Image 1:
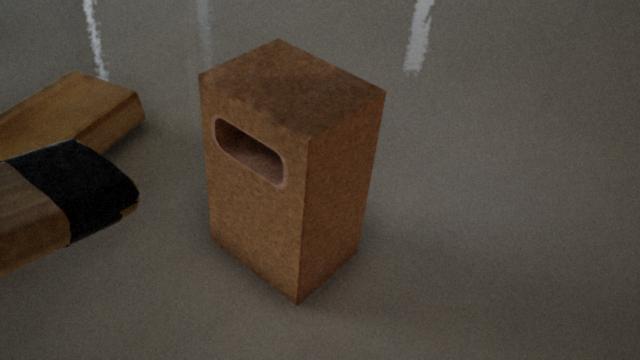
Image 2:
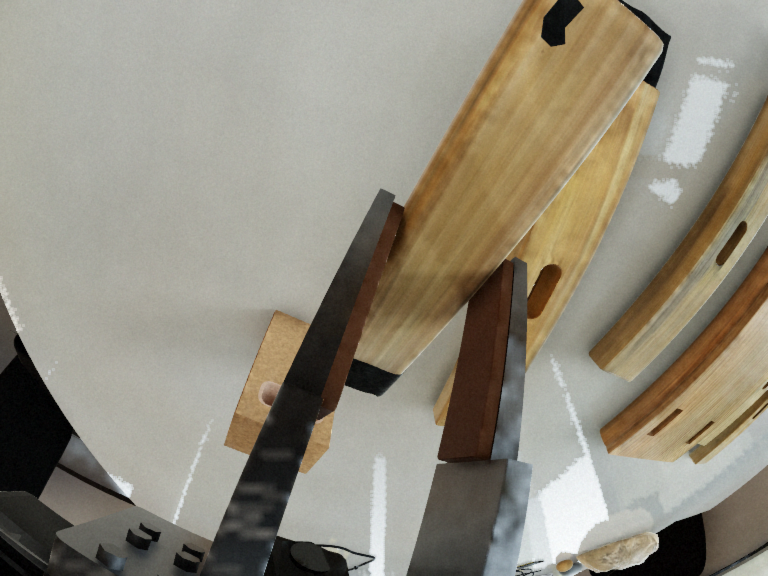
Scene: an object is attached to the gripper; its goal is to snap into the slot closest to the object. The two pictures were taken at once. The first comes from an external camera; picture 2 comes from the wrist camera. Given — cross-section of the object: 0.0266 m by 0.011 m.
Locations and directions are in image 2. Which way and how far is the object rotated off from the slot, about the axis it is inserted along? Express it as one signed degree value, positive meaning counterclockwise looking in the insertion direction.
-3.2°

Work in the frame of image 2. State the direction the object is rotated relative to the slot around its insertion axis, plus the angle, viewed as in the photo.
clockwise, 3.2°
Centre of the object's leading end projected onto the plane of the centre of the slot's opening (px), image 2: (318, 421)
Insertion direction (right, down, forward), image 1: [0.65, -0.47, 0.60]
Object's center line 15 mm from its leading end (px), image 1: (50, 195)
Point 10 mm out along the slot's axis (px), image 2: (299, 390)

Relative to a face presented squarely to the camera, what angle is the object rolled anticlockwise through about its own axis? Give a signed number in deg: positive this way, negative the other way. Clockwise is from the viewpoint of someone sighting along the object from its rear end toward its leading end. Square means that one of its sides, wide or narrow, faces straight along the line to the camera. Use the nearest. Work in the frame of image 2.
18.1
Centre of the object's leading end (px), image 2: (351, 376)
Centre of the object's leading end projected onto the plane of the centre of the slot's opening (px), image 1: (215, 116)

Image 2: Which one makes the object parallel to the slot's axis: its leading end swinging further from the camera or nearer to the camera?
Nearer

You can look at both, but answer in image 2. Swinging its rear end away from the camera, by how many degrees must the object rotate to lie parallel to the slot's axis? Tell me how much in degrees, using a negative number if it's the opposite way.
11.5

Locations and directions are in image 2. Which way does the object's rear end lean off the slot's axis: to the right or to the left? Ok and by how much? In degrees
Left, 0.6°
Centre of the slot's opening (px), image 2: (292, 402)
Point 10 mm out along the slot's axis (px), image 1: (221, 167)

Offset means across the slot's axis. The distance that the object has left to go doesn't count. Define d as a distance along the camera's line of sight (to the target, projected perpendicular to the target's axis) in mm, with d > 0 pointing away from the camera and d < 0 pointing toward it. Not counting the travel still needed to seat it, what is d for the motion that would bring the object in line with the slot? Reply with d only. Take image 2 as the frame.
1.0
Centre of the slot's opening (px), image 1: (247, 151)
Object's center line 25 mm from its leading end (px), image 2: (377, 341)
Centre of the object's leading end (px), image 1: (106, 173)
